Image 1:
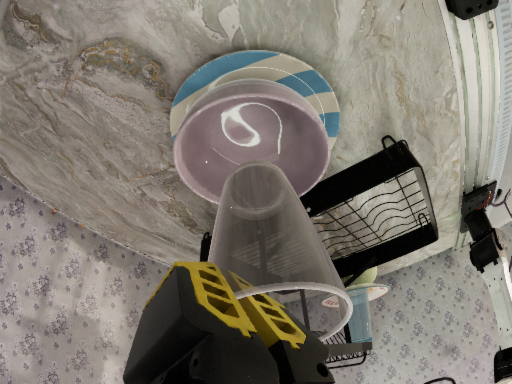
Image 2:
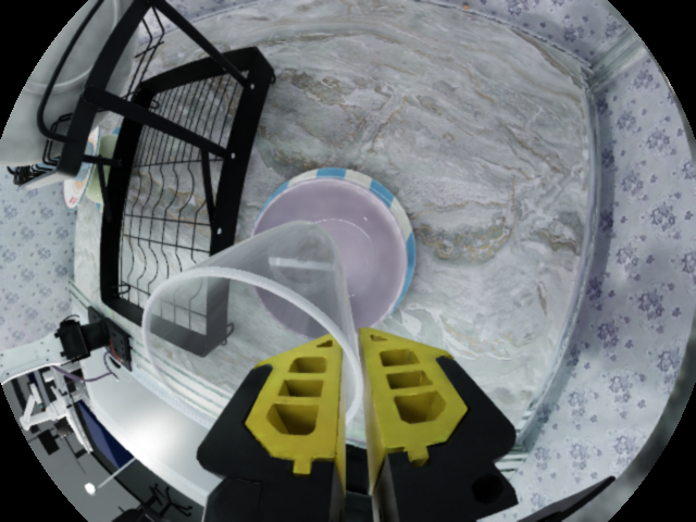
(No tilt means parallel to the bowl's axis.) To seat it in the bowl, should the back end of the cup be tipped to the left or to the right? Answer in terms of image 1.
left
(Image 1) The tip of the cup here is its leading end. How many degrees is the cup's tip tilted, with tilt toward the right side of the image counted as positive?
-3°
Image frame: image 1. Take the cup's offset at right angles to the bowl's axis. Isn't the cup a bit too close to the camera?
No
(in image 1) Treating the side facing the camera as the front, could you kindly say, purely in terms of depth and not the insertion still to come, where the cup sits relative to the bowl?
Behind it
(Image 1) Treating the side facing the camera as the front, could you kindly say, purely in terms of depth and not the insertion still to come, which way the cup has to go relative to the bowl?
Toward the front
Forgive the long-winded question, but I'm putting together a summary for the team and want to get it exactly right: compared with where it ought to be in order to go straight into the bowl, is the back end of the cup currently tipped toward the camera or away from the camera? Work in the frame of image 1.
Toward
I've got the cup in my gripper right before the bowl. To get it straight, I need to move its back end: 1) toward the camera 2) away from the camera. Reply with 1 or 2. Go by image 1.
2
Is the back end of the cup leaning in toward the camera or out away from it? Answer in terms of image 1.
toward
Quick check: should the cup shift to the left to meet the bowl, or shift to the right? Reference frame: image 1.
It should shift to the left.
